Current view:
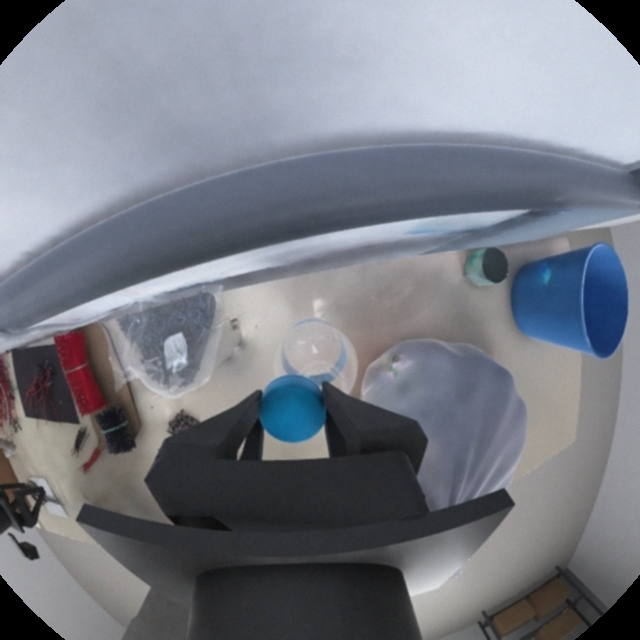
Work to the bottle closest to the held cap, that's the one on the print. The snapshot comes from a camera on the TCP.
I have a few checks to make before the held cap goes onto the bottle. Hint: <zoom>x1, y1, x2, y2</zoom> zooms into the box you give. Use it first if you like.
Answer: <zoom>220, 310, 390, 480</zoom>
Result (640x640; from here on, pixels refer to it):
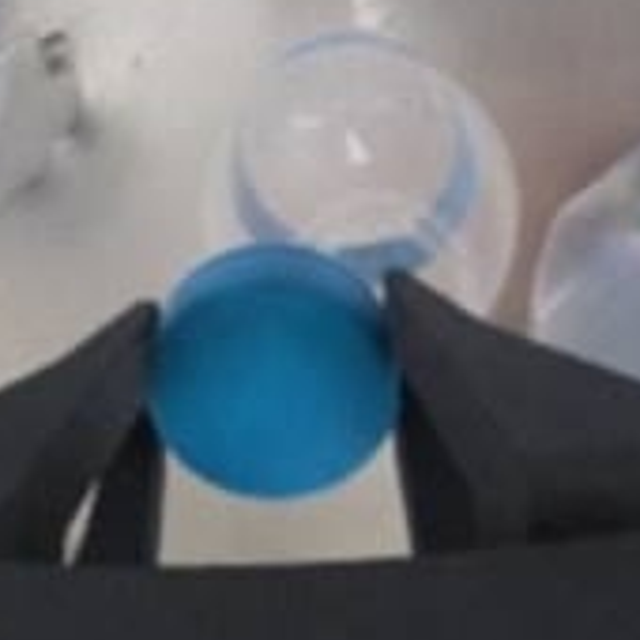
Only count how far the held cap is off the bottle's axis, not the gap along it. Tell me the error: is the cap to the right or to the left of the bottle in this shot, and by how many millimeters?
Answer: To the left, 15 millimeters
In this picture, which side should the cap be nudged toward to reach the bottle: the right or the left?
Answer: It should be nudged toward the right.
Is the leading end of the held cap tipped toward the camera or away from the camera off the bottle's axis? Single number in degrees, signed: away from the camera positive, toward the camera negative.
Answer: -6
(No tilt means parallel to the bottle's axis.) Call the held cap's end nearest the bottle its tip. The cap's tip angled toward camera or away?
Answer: toward
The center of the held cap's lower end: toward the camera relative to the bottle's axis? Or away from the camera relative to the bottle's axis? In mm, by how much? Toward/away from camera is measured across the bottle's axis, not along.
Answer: Away, 3 mm
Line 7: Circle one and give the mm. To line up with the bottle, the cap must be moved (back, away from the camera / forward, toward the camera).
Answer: Forward, toward the camera, 3 mm
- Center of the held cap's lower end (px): (274, 351)
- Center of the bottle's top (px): (382, 317)
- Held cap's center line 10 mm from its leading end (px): (272, 385)
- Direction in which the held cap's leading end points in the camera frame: [-0.06, -0.16, 0.99]
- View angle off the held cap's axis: 26°
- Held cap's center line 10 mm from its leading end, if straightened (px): (271, 378)
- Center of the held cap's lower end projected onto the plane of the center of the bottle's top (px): (275, 342)
